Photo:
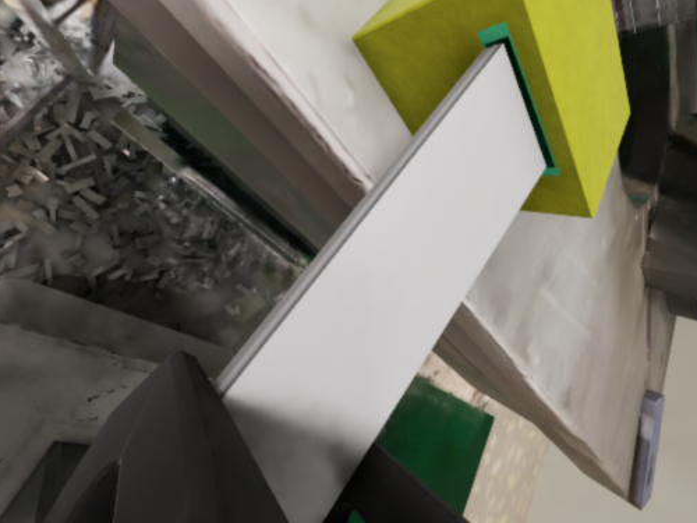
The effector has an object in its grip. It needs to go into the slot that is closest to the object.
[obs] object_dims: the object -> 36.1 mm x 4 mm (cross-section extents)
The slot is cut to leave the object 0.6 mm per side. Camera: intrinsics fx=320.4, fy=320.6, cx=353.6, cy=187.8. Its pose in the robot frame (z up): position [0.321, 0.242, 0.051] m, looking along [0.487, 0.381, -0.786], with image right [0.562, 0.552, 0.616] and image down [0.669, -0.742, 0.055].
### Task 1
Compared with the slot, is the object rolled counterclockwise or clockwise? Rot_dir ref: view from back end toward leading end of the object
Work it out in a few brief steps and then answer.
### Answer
Across its leading end, its midline runs from (511, 113) to (527, 113)
Matched to the slot, that would run from (511, 113) to (527, 112)
So it's rolled about 2° clockwise
Final answer: clockwise
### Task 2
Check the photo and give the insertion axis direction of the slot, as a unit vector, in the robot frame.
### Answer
[0.00, 1.00, 0.00]
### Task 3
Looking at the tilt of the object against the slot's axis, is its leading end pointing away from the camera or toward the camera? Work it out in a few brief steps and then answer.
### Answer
If it were straight, the object would be seen about 43° from end-on
It's seen about 49° from end-on
Its back end leans 49 - 43 = 6° away from the camera, so its leading end points toward the camera
Final answer: toward
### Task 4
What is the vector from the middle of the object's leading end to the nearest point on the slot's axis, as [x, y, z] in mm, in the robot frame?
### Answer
[0.2, 0.0, 0.6]
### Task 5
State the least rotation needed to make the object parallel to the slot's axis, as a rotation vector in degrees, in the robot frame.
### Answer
[-7, 0, -1]
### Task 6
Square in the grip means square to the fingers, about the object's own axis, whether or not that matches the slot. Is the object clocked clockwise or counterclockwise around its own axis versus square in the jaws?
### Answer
clockwise
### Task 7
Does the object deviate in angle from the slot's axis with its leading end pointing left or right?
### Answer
right
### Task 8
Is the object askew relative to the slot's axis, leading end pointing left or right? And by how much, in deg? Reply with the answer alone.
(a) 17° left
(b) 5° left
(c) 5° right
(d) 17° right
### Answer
c
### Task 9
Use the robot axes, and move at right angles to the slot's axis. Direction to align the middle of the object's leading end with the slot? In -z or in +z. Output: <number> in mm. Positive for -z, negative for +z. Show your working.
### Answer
Move right ≈ 0.6 mm, along [0.61, 0.00, 0.79]
Move away from the camera ≈ -0.3 mm, along [0.79, 0.00, -0.61]
z: 0.6 × 0.79 + -0.3 × -0.61 = 0.7 mm
Final answer: -0.7
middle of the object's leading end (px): (519, 113)
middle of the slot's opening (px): (523, 111)
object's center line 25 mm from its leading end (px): (463, 192)
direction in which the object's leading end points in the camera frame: [0.62, -0.74, 0.27]
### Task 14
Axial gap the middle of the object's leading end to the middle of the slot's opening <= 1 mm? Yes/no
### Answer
yes
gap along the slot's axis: 0.5 mm
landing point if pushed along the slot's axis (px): (520, 111)
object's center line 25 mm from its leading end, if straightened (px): (475, 193)
